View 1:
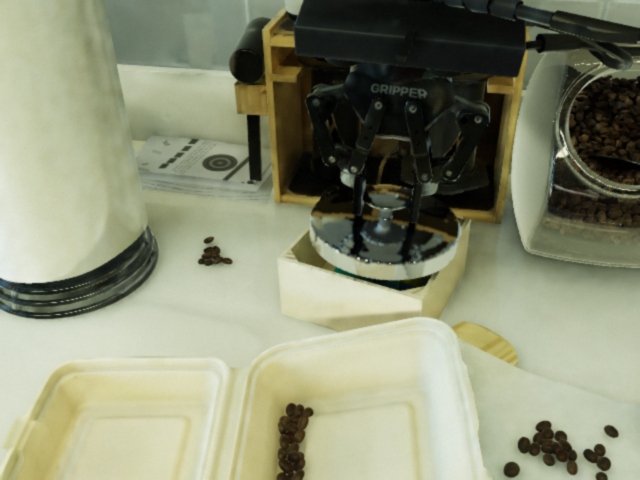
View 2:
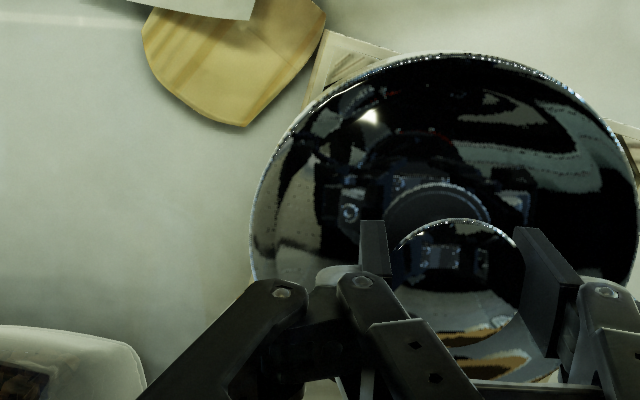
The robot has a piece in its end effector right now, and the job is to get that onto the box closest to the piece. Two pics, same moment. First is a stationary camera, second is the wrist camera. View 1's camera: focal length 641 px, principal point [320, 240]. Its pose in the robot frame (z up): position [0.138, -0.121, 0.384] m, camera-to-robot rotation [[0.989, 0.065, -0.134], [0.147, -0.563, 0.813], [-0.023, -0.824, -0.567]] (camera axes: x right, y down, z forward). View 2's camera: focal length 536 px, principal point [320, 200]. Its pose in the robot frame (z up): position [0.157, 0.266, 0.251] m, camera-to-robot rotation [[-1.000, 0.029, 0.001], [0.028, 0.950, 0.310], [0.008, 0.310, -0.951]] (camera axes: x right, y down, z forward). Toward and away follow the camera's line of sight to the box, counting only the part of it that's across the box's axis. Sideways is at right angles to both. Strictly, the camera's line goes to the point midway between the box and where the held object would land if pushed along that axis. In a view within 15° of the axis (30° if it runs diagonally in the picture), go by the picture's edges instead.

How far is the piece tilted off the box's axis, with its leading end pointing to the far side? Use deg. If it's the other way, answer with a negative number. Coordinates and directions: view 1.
-1
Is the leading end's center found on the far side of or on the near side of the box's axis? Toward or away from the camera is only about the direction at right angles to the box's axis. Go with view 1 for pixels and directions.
Near side
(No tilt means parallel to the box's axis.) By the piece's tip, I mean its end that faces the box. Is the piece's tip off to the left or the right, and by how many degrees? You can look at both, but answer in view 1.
The left, 3°
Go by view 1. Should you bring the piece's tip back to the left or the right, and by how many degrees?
The right, 3°
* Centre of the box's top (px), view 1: [377, 237]
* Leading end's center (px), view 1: [383, 235]
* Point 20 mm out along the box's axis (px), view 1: [378, 218]
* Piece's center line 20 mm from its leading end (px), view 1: [385, 215]
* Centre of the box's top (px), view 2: [439, 251]
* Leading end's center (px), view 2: [432, 233]
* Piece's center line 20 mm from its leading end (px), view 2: [441, 257]
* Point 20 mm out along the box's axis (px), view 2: [451, 274]
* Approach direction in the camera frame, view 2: [-0.01, -0.31, 0.95]
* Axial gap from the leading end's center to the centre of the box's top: 11 mm
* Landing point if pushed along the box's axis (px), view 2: [426, 222]
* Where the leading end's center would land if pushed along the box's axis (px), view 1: [382, 245]
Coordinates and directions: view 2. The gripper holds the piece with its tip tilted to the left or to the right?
The tip is tilted to the right.
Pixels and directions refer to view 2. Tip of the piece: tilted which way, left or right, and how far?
4° to the right
